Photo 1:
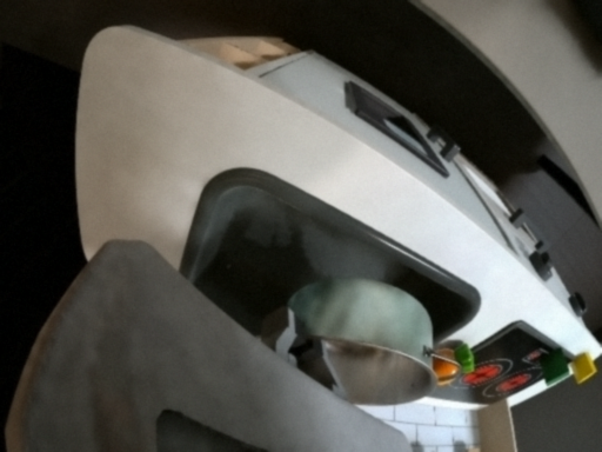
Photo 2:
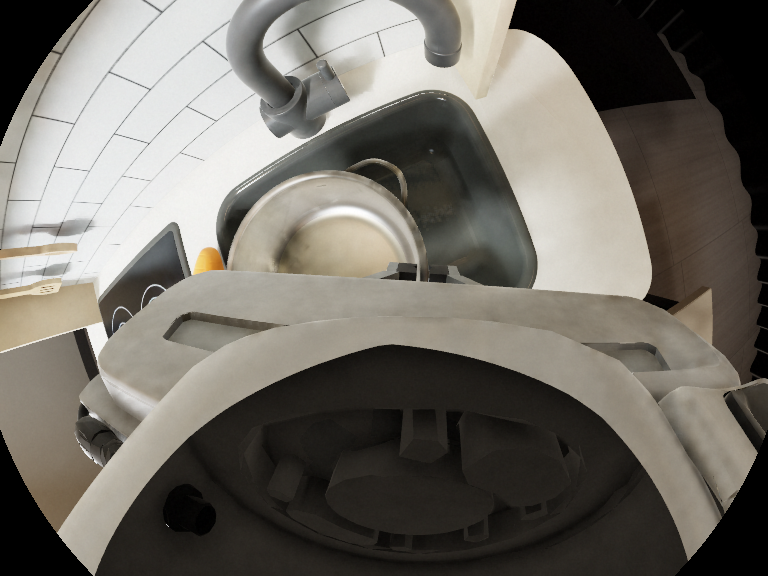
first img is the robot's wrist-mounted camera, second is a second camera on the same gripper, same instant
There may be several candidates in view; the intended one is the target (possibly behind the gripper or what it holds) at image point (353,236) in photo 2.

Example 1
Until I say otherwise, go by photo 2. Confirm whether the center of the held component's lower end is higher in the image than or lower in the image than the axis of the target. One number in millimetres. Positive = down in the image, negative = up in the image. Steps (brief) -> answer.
Leading end at [339, 279], target at [353, 236]
Gap along the axis ≈ 8.4 mm
Pushed straight in, it lands at [343, 278]
Its miss has a component of 40.2 px down in the image
Scale that way ≈ 1.36 px/mm
Offset = 40.2 / 1.36 = 29.6 mm
Final answer: 29.6
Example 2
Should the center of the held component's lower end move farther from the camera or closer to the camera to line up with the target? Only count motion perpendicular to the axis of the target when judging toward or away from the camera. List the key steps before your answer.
Photo 2: leading end at [339, 279], target at [353, 236]
Photo 1: leading end at [359, 318], target at [322, 316]
Let g be the gap along the axis, d the offset away from photo 2's camera, and s the offset downward in photo 2
s ≈ 29.5 mm
In photo 2 it looks 5.0 mm out along the axis: 0.28 g + 0.93 d - 0.24 s = 5.0
In photo 1 it looks -0.7 mm out along the axis: 0.83 g + 0.4 d - 0.4 s = -0.7
Solving: g = 8.3 mm, d = 10.5 mm
Final answer: closer
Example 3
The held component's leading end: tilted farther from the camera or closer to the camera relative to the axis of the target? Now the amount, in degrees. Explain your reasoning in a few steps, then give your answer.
If it were straight, the held component would be seen about 20° from end-on
It's seen about 16° from end-on
Its tail end leans 20 - 16 = 4° closer to the camera, so its leading end points farther from the camera
Final answer: farther, 4 degrees
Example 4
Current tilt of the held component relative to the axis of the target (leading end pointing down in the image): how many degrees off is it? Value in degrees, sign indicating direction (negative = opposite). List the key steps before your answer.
Leading end at [339, 279]
10 mm back along its center line: [335, 278]
If it were straight, that would be at [335, 280]
The difference has a component of 2.1 px up in the image
At about 1.47 px/mm, that's 2.1 / 1.47 = 1.4 mm
Its tail end leans asin(1.4 / 10) = 8° that way, so its leading end points down in the image
Final answer: 8
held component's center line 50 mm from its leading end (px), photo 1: [346, 378]
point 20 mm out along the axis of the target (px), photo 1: [319, 336]
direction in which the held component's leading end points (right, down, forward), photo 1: [0.28, -0.63, 0.73]
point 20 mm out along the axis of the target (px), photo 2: [344, 235]
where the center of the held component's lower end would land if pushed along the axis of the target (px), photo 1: [359, 309]
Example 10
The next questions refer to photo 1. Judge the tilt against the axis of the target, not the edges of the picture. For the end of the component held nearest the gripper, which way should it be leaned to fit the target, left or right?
right
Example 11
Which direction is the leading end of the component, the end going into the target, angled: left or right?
right
